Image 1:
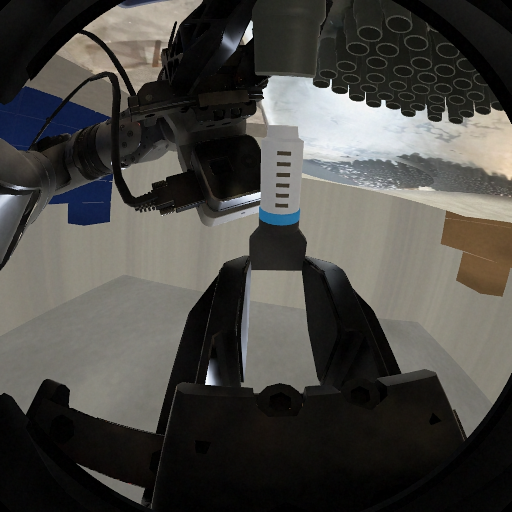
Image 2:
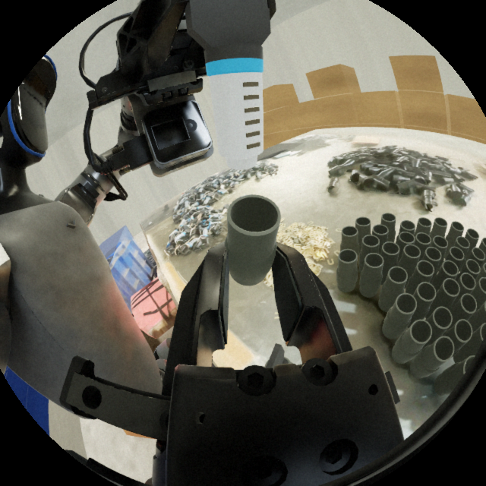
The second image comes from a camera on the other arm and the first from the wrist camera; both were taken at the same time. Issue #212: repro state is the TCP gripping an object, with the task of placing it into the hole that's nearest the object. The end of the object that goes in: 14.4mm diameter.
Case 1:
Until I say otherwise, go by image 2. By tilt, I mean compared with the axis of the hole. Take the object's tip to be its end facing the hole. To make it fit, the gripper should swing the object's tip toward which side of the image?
Left
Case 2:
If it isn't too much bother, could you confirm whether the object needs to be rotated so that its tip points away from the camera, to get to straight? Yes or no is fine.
Yes
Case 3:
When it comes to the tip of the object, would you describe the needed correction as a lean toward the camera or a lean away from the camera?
Away
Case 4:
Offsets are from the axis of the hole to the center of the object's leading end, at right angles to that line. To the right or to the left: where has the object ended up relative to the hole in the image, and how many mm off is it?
To the left, 5.6 mm
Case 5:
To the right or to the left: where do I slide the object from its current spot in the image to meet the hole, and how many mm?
To the right, 5.6 mm
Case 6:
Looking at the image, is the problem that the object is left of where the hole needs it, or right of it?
It's left of it.
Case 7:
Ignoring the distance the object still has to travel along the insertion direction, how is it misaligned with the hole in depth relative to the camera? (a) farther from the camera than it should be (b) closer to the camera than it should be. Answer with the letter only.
a
